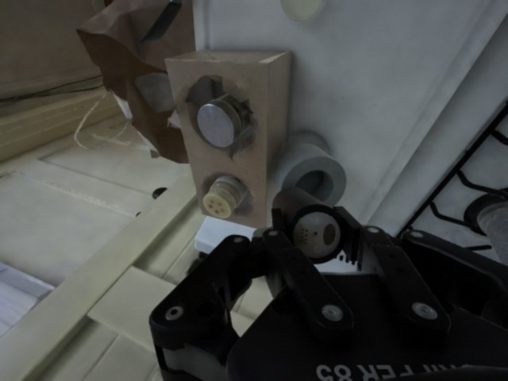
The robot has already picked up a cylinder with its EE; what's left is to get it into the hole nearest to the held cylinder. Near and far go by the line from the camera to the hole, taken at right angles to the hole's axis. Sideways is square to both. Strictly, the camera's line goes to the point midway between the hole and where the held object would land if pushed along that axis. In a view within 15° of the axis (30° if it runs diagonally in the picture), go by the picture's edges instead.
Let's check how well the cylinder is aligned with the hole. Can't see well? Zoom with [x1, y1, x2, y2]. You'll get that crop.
[160, 120, 380, 340]
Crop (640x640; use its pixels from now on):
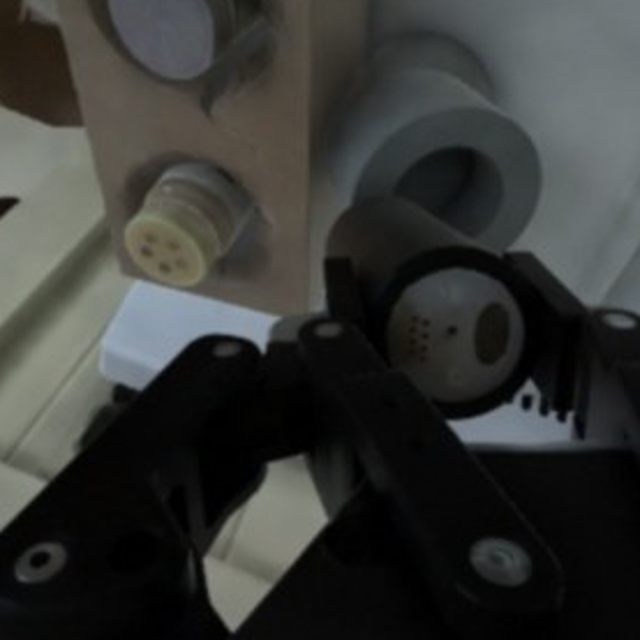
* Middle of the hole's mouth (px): x=447, y=200
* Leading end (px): x=383, y=253
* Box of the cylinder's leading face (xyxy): [324, 195, 442, 310]
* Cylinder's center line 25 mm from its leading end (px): x=395, y=269
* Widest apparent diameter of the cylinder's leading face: 118 px
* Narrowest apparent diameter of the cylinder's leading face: 114 px
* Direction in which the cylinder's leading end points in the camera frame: [0.02, -0.12, 0.99]
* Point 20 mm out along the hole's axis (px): x=468, y=227
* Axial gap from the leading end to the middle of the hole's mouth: 12.6 mm
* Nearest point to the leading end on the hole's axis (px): x=460, y=216
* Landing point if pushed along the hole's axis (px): x=374, y=235

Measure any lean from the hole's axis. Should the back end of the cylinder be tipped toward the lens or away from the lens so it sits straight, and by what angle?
Away from the lens, 21°

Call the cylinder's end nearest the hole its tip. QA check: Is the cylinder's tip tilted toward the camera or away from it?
The tip is tilted 21° away from the camera.
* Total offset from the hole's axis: 29.2 mm
